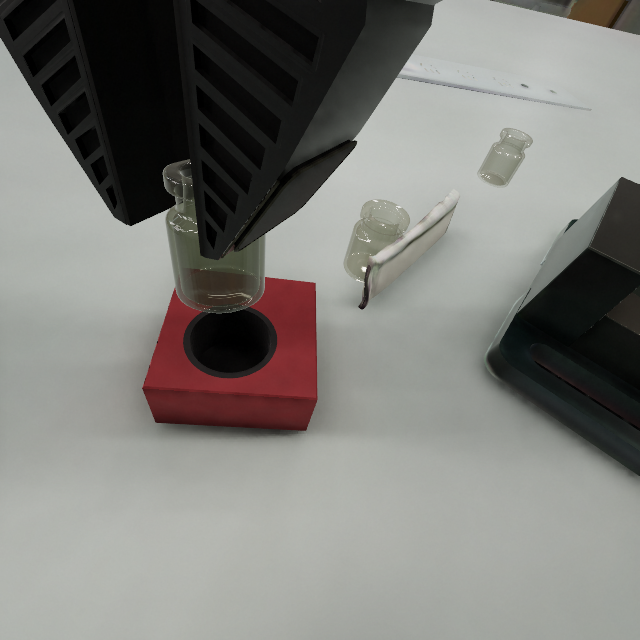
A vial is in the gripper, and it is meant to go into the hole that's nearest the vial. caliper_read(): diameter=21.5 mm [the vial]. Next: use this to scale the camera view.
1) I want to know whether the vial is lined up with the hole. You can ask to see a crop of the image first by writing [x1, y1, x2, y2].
[120, 200, 330, 410]
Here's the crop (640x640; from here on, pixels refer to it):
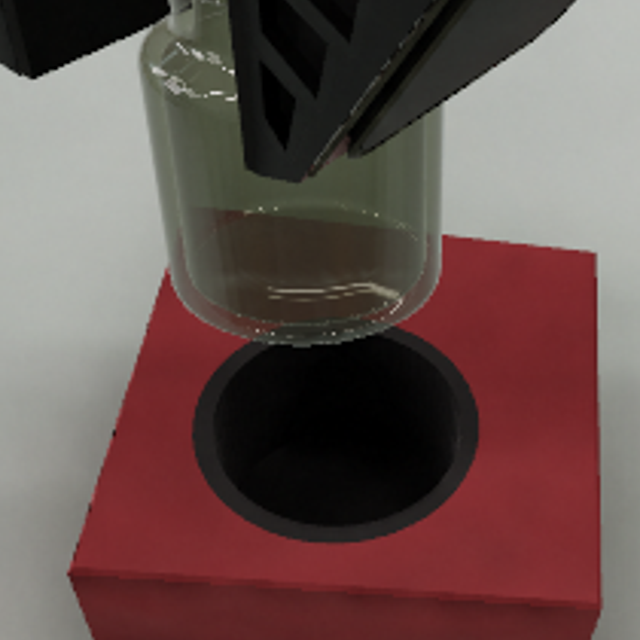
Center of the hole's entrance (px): (339, 421)
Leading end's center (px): (309, 270)
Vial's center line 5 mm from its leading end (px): (306, 218)
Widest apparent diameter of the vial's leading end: 269 px
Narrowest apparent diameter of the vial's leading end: 143 px
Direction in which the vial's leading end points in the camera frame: [-0.11, 0.79, 0.60]
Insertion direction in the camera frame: [-0.18, 0.63, 0.76]
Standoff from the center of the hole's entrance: 17.0 mm
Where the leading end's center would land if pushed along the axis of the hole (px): (314, 394)
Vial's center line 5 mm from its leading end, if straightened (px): (308, 227)

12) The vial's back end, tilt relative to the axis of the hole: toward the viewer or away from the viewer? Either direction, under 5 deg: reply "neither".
Away

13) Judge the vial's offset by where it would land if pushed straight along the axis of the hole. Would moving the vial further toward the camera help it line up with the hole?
Yes

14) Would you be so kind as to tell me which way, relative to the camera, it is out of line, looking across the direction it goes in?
Away from the camera

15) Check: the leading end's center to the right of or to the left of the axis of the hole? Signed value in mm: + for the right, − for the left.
-2.3

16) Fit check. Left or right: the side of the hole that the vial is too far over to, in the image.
Left
